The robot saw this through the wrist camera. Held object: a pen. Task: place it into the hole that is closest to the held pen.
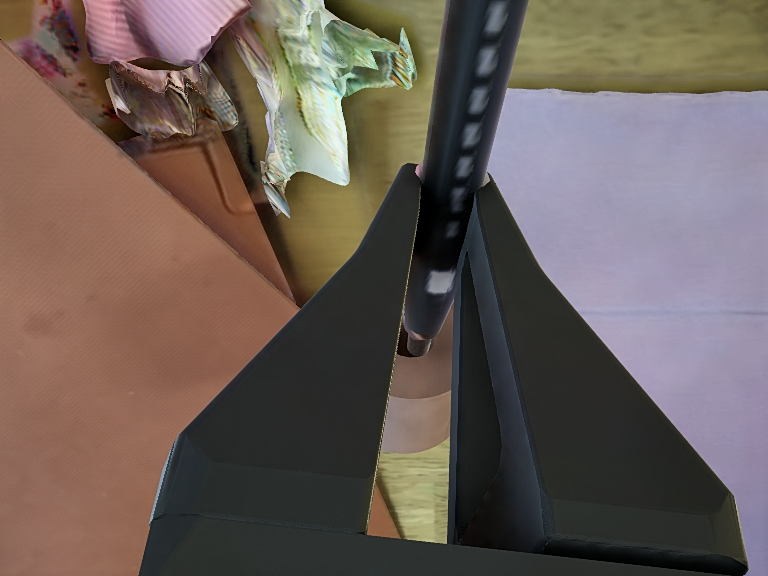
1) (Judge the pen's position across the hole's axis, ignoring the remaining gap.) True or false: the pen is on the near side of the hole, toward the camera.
True
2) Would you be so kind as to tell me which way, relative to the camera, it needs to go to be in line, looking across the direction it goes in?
Away from the camera
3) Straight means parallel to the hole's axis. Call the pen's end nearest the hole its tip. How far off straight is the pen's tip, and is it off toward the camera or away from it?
8°, away from the camera
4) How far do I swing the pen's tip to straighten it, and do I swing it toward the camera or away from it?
8°, toward the camera
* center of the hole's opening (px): (409, 336)
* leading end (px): (418, 346)
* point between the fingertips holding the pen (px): (442, 189)
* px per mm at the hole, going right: 3.9
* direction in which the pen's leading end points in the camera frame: [-0.04, 0.51, 0.86]
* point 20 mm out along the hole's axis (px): (416, 288)
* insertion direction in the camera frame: [-0.06, 0.63, 0.77]
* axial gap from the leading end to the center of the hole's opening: 4.9 mm
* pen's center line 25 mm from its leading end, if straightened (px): (428, 282)
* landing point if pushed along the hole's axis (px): (416, 357)
